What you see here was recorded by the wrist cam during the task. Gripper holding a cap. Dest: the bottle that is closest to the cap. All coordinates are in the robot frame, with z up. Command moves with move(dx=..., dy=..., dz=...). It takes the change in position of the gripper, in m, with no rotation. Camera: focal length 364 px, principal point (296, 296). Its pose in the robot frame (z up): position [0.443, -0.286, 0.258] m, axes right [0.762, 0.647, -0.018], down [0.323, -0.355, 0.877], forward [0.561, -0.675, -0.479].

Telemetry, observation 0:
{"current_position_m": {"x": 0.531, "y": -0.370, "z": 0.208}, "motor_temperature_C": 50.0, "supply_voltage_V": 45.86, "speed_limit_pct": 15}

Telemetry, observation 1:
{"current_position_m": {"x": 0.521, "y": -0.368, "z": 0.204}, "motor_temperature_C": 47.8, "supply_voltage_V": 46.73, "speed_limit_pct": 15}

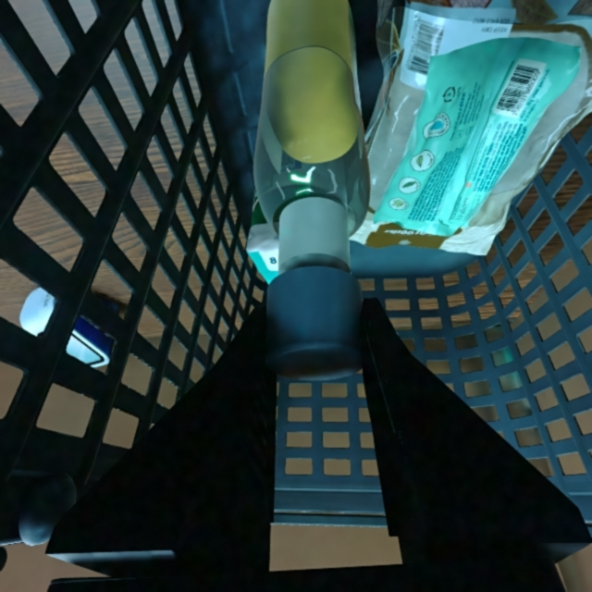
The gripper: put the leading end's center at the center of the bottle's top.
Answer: move(dx=0.002, dy=-0.002, dz=-0.009)
